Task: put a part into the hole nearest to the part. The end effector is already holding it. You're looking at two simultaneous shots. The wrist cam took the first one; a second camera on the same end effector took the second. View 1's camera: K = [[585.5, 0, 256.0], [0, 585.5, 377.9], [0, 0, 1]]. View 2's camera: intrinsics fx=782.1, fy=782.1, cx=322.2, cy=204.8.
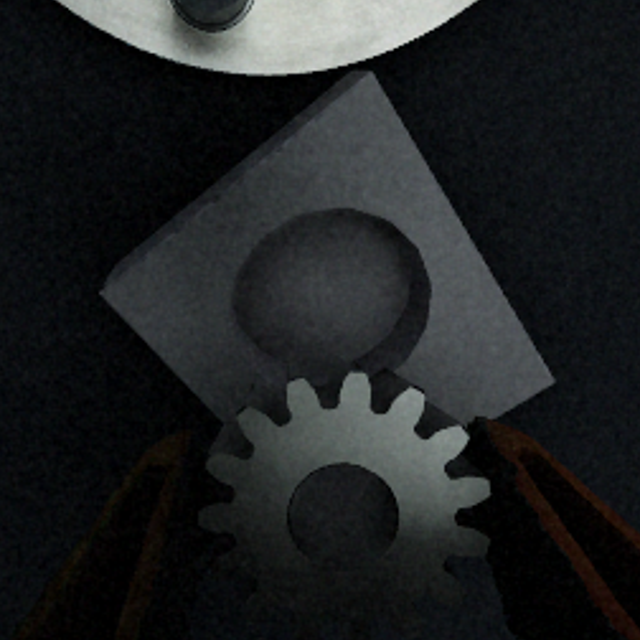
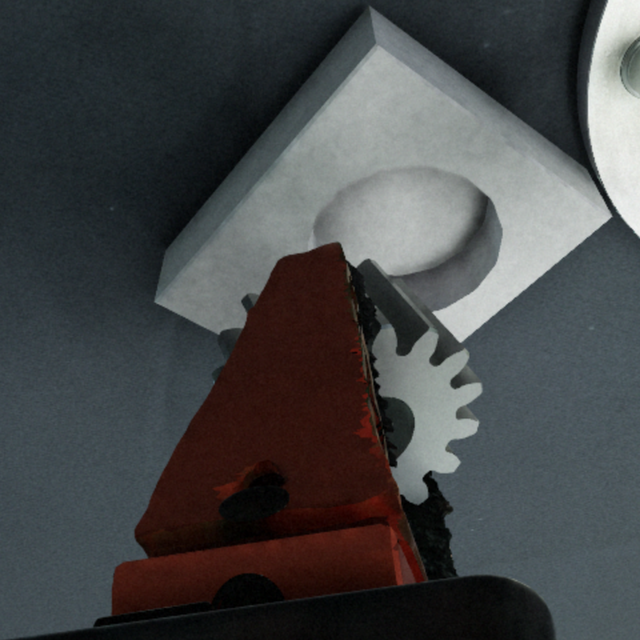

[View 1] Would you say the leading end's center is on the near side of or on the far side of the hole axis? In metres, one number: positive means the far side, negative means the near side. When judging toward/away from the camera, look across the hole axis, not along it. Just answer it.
0.0174
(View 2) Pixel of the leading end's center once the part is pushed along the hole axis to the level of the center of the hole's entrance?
[316, 253]
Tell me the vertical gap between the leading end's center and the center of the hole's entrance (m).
0.0301
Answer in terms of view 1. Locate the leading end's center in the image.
[330, 469]
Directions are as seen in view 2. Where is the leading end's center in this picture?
[319, 352]
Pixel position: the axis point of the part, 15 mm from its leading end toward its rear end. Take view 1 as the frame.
[336, 494]
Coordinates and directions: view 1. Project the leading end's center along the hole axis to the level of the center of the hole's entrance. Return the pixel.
[310, 390]
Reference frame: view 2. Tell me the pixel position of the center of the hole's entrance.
[405, 246]
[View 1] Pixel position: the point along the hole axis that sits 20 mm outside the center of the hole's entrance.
[347, 349]
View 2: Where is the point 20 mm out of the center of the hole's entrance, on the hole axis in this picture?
[415, 308]
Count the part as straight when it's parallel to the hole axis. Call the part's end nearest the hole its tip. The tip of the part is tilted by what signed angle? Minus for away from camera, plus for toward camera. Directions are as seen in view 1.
-22°
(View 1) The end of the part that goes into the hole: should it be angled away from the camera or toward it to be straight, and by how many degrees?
Toward the camera, 22°
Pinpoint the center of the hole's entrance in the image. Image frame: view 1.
[330, 310]
